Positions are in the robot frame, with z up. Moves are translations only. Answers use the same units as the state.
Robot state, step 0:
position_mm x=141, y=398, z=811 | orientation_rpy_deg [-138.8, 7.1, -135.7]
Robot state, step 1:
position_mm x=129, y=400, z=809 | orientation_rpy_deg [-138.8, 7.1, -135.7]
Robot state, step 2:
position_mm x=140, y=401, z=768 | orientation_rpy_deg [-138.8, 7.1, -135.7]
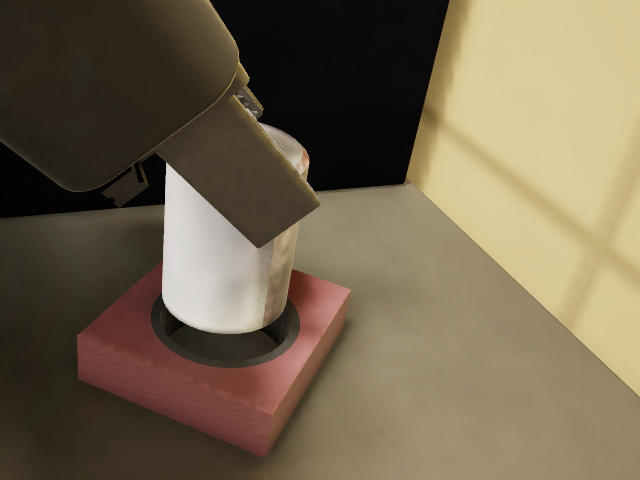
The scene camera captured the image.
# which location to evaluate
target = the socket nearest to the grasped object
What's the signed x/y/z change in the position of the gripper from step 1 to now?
x=11, y=1, z=-41

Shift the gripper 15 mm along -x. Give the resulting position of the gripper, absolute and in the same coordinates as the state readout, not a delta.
x=125, y=401, z=768
